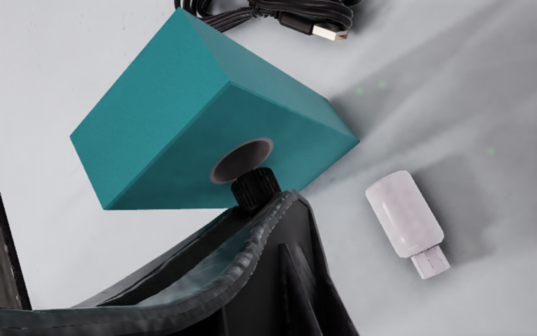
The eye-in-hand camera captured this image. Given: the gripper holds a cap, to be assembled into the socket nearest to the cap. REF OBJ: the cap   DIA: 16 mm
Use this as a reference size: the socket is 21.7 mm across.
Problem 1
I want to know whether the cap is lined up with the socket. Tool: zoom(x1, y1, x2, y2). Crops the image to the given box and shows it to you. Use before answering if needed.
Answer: zoom(200, 110, 300, 210)
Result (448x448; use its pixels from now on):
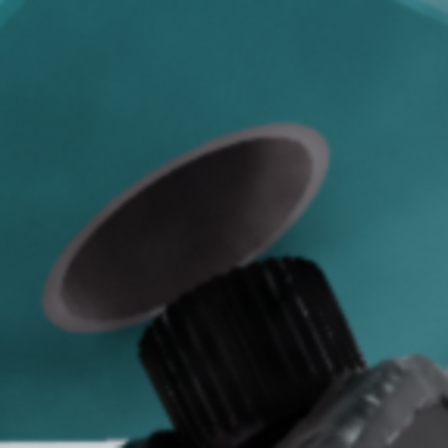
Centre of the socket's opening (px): [189, 232]
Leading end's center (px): [228, 309]
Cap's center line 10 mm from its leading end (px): [281, 418]
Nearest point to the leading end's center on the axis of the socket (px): [211, 267]
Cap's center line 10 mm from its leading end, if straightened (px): [294, 412]
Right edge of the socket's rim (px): [312, 154]
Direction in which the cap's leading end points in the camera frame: [-0.42, -0.83, 0.37]
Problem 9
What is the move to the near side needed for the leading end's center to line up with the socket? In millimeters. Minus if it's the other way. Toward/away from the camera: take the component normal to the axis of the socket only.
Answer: +9.3
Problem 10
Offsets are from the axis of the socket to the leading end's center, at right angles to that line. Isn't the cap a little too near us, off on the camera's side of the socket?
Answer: No
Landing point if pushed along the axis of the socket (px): [207, 276]
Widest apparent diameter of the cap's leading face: 202 px
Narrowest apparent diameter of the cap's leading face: 74 px
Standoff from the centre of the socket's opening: 3.3 mm
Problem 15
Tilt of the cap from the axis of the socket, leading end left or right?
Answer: Right
